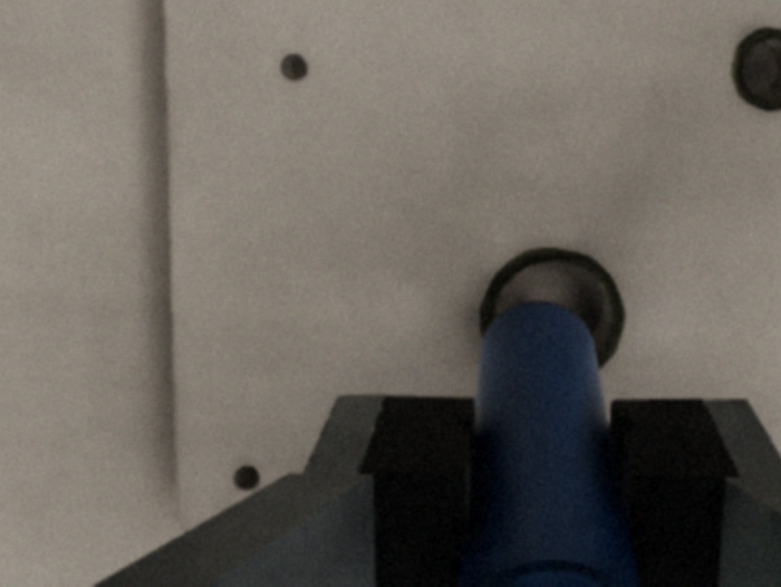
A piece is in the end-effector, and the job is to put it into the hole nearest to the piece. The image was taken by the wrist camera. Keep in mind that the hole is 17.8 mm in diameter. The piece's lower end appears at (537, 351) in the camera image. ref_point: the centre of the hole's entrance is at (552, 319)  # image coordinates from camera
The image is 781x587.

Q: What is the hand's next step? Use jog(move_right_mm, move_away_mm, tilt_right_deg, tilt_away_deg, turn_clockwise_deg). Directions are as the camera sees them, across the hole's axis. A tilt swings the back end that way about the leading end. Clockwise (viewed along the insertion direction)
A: jog(3.4, -1.2, 5, -6, 0)

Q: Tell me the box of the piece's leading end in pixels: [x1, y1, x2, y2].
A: [480, 298, 594, 402]

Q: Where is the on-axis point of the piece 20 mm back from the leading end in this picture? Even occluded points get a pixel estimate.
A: (541, 436)

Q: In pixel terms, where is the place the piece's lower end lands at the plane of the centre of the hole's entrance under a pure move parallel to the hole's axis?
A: (533, 334)

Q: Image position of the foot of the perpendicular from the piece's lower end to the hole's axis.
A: (558, 336)

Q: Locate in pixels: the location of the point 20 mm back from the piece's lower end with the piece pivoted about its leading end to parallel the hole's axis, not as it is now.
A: (553, 417)
